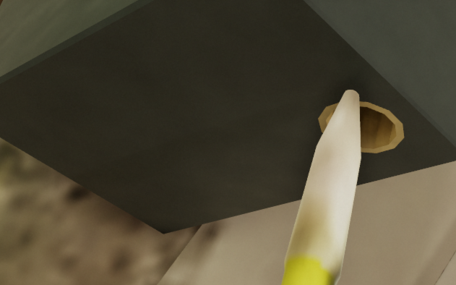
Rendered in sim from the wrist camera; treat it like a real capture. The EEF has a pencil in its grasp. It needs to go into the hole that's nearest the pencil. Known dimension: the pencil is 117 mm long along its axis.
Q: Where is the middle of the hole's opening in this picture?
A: [361, 128]

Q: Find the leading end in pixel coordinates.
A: [351, 94]

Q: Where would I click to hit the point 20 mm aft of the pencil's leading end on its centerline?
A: [318, 240]

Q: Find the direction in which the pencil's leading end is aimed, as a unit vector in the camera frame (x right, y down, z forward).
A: [0.18, -0.88, 0.44]

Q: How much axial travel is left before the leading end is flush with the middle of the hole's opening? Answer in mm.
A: 1 mm

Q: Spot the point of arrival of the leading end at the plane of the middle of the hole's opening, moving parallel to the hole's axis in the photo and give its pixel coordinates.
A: [353, 89]

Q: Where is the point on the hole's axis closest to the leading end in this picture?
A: [360, 132]

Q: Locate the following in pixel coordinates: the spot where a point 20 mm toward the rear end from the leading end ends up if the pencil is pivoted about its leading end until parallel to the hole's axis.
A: [317, 239]

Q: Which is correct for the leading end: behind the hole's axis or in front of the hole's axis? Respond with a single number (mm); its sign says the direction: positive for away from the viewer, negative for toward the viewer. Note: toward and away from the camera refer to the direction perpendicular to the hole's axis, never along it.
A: -8

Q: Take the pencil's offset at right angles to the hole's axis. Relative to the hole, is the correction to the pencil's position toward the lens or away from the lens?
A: Away from the lens
